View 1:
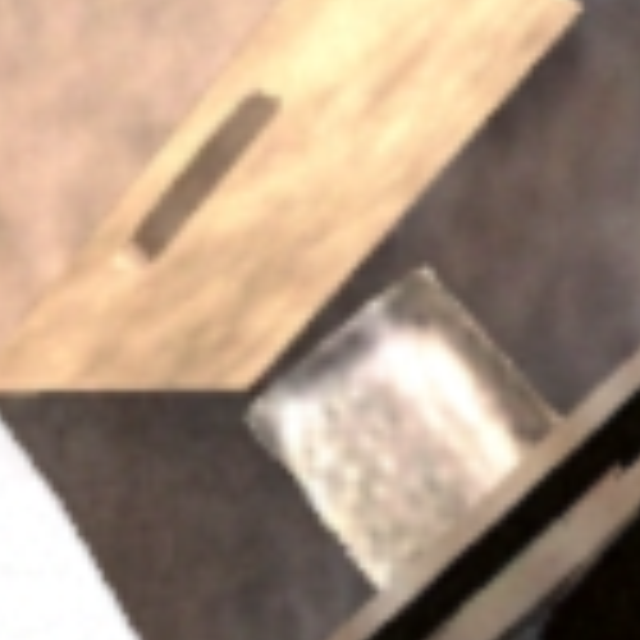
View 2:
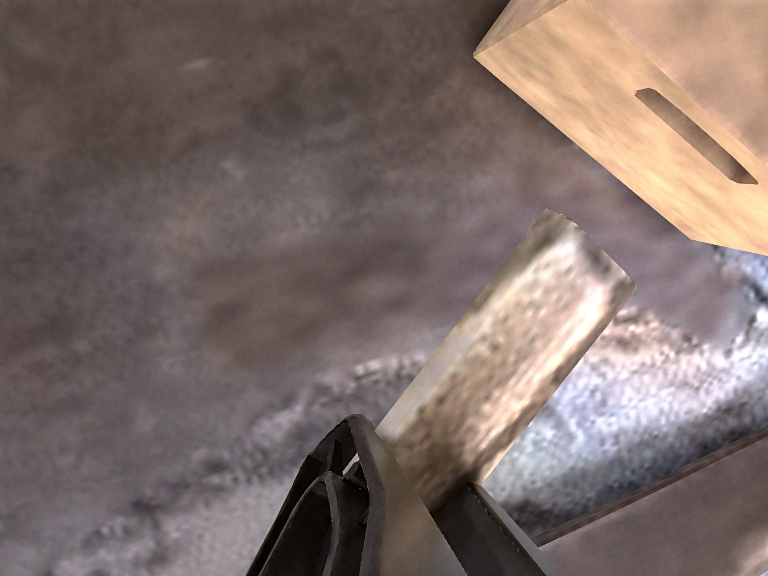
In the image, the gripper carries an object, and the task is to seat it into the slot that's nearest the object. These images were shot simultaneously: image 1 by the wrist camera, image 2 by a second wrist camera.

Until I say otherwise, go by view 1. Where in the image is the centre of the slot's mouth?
x=195, y=183
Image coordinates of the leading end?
x=337, y=345
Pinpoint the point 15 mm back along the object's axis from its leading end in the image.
x=436, y=463
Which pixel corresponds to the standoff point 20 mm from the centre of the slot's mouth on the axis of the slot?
x=321, y=327
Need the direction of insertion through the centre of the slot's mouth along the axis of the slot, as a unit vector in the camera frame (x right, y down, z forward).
[-0.64, -0.70, 0.31]
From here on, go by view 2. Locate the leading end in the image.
x=595, y=248
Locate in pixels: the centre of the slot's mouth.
x=696, y=137
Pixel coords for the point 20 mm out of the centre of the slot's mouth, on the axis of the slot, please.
x=612, y=246
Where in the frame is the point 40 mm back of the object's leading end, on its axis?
x=438, y=448
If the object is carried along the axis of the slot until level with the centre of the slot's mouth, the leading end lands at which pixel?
x=683, y=134
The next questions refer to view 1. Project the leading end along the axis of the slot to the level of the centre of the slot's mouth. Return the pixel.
x=204, y=193
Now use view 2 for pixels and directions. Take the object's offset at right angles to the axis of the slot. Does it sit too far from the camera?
Yes.
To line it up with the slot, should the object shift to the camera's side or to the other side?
the camera's side
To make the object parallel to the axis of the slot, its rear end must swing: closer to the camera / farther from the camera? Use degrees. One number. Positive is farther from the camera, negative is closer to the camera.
1
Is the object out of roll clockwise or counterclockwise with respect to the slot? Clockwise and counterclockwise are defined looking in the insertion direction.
clockwise
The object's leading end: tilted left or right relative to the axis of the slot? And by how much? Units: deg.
0°
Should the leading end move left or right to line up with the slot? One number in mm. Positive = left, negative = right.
-2
